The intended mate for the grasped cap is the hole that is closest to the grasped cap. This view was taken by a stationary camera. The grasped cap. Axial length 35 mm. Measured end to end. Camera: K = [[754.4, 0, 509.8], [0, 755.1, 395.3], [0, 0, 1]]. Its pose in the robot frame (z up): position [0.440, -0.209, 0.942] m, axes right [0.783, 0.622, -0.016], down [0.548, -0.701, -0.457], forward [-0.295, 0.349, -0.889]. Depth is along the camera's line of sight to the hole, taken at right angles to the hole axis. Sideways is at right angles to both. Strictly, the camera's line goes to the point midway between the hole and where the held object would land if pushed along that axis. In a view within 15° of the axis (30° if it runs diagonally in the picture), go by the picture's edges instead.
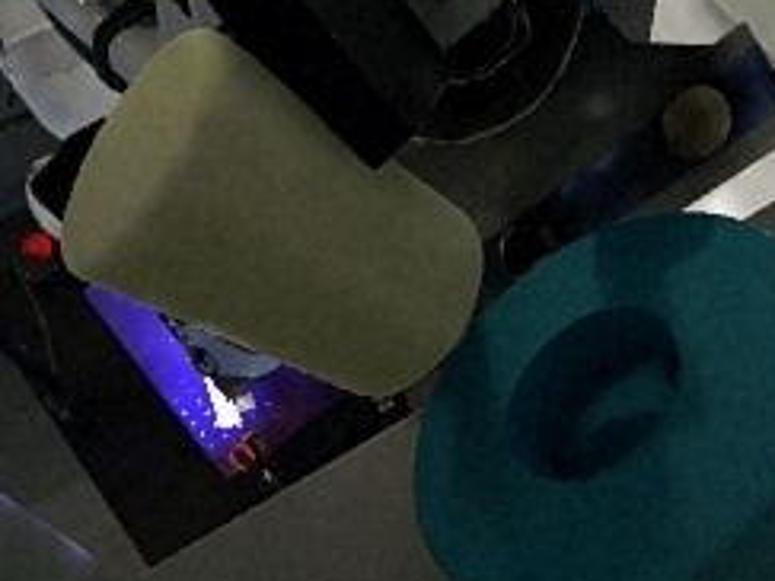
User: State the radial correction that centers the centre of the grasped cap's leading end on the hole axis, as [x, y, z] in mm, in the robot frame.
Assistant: [5.3, 5.8, 5.1]
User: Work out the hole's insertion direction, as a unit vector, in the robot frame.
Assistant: [0.54, 0.22, -0.81]
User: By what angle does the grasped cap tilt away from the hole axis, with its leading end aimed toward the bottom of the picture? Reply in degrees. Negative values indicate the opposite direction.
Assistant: -8
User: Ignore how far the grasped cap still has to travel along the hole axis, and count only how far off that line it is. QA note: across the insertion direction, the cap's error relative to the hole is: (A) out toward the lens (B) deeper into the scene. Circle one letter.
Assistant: B
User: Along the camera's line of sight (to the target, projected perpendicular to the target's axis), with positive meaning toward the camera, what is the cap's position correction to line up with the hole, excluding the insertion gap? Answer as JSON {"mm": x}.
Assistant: {"mm": 4.9}
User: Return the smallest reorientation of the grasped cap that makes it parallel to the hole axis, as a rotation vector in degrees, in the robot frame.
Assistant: [-8, -4, -6]
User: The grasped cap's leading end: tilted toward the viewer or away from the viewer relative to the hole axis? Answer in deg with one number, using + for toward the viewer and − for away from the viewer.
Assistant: -8
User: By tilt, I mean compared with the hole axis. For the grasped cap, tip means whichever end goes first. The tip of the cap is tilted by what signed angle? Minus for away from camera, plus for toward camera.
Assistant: -8°
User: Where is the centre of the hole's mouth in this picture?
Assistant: x=587, y=388
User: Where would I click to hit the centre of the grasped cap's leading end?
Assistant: x=409, y=302
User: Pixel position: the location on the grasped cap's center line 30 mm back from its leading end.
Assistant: x=183, y=163
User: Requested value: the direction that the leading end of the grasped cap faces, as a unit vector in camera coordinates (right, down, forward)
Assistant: [0.60, 0.34, 0.72]
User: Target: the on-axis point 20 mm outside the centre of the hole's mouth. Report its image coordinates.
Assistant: x=504, y=303
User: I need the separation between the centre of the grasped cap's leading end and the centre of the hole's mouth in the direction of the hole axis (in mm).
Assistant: 26.8 mm
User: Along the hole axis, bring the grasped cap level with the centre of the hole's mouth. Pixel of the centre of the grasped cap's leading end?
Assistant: x=531, y=413
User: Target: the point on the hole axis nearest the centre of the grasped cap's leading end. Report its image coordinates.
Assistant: x=470, y=268
